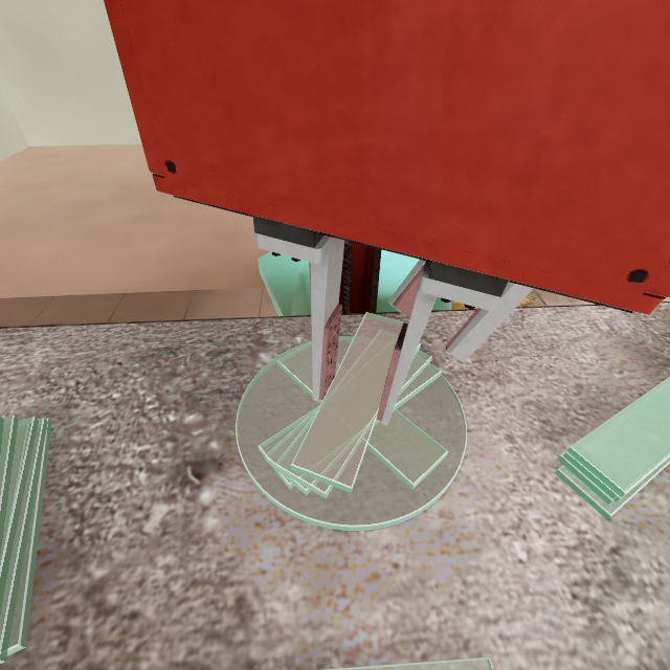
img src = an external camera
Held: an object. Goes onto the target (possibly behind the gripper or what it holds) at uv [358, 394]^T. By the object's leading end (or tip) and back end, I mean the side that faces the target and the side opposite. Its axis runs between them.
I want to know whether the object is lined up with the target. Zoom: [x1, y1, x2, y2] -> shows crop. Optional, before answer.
[180, 300, 490, 610]
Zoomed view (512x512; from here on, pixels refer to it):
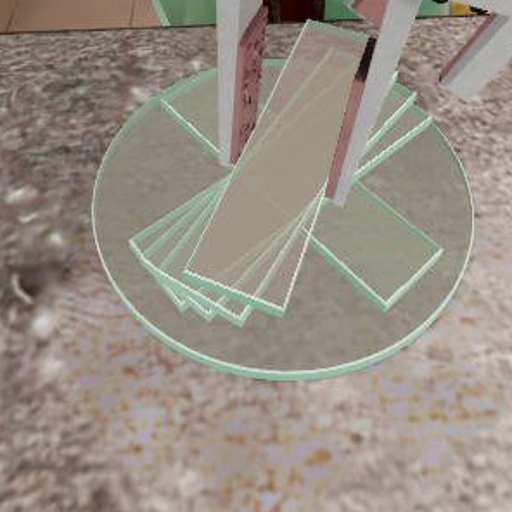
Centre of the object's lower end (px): (297, 141)
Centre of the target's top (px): (294, 155)
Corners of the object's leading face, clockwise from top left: (306, 26), (376, 46), (282, 318), (183, 279)
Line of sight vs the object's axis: 40 degrees
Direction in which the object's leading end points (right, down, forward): [-0.07, 0.73, 0.68]
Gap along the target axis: 7.3 mm
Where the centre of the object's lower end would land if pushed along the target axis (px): (296, 155)

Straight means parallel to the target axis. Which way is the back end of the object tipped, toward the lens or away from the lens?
Toward the lens

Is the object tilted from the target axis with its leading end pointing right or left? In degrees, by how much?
Left, 4 degrees

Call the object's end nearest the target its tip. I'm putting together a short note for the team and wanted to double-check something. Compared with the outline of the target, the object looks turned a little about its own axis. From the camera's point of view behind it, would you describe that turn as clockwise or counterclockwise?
Counterclockwise

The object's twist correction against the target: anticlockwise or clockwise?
The twist correction is clockwise.

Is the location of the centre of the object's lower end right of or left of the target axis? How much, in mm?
Right, 0.5 mm
